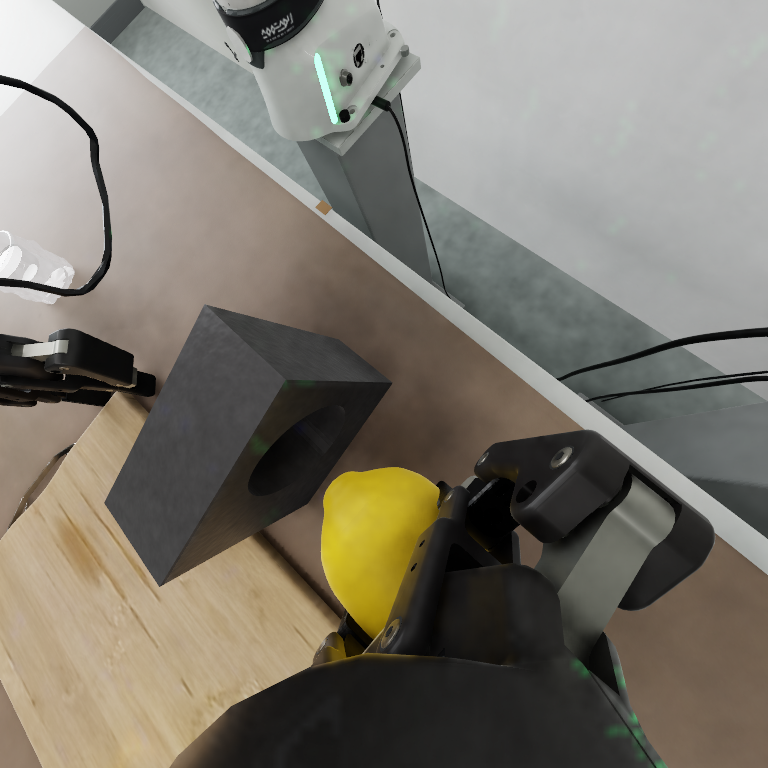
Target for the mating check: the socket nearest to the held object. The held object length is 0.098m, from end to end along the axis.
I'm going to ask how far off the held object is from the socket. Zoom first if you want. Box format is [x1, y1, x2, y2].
[100, 250, 460, 610]
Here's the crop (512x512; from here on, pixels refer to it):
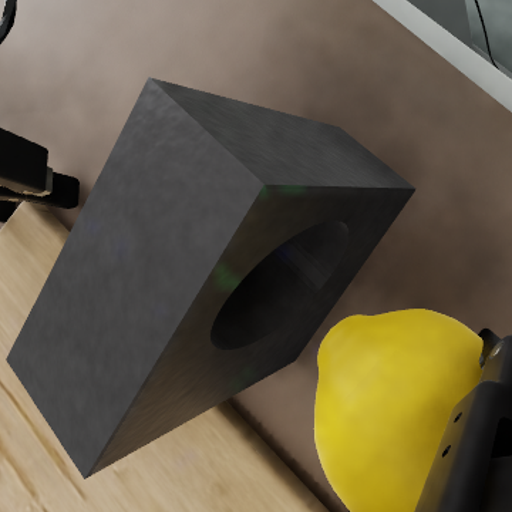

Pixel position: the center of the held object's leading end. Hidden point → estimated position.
[331, 328]

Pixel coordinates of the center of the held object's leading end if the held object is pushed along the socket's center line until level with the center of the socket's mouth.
[271, 267]

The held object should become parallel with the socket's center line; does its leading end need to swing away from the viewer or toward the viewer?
Away

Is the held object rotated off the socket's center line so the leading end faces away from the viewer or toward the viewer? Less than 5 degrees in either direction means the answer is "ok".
Toward

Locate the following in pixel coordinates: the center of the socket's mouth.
[287, 286]

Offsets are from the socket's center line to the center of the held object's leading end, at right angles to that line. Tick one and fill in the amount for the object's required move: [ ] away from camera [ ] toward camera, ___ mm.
Away from camera, 24.3 mm

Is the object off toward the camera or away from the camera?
toward the camera

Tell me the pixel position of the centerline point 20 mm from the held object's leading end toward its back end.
[374, 373]

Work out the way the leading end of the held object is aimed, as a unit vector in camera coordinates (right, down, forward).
[-0.72, -0.67, 0.15]

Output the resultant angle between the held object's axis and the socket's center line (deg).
10
